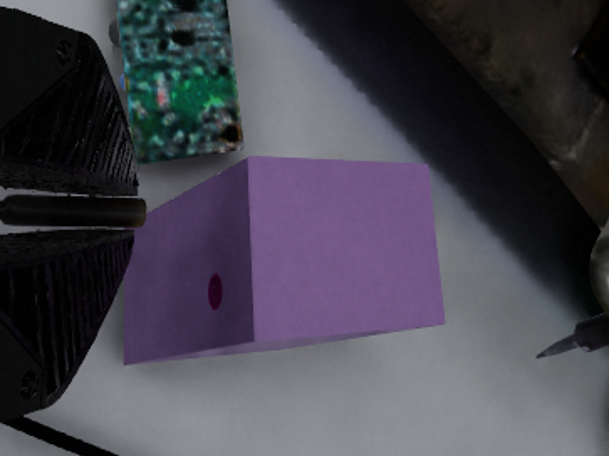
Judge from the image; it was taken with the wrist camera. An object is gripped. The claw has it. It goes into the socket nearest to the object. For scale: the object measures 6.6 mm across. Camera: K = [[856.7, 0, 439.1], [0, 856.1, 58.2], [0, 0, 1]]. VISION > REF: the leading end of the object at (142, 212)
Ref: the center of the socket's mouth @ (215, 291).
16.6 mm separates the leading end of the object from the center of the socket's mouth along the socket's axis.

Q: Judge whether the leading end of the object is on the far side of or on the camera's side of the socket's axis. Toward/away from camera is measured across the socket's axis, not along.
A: Far side
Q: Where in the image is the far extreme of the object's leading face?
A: (137, 213)
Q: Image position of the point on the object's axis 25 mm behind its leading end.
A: (24, 210)
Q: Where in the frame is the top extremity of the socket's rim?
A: (215, 275)
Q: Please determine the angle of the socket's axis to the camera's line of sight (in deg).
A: 67°
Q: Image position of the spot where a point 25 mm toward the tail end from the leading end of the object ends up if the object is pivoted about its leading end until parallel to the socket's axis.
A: (24, 212)
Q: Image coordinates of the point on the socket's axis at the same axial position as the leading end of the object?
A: (143, 295)
